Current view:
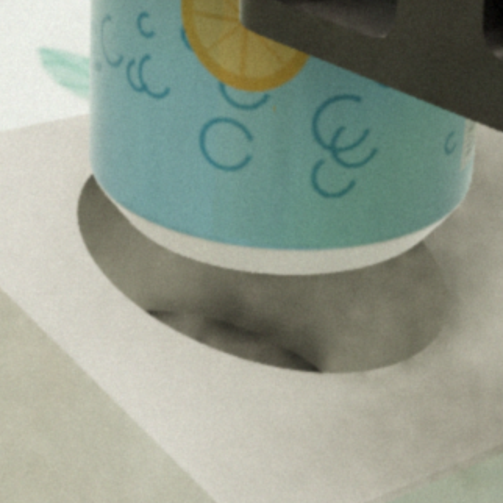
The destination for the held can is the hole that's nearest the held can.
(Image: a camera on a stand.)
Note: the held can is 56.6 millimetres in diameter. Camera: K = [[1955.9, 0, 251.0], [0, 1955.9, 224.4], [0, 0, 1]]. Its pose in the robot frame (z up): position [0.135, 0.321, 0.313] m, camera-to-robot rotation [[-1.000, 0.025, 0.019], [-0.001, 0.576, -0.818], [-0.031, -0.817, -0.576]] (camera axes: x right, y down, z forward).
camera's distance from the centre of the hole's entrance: 30.1 cm
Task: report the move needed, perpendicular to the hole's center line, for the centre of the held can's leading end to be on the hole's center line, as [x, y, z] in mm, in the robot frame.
[-1.1, -2.6, -0.5]
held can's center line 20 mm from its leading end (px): x=285, y=76
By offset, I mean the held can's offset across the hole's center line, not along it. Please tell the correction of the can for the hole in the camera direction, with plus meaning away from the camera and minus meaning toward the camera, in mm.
+3 mm
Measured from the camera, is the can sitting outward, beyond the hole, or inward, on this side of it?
Inward
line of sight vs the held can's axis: 64°
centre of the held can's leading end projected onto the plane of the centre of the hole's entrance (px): x=258, y=256
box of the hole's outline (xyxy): [77, 141, 448, 372]
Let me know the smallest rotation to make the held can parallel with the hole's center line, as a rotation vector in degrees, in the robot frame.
[-6, -13, -2]
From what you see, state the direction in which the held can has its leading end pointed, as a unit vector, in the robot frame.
[0.08, 0.14, -0.99]
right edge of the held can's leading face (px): x=441, y=219
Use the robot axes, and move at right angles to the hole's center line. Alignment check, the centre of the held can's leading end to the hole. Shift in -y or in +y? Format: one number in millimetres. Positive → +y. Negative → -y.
-3
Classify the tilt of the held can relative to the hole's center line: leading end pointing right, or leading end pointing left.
right
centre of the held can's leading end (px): x=277, y=200
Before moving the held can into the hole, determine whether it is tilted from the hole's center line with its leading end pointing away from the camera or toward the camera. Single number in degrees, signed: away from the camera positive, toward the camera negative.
-3
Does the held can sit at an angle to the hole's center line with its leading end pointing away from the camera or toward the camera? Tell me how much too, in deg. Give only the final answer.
toward, 3°
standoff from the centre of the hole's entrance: 11 mm
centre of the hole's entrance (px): x=265, y=248
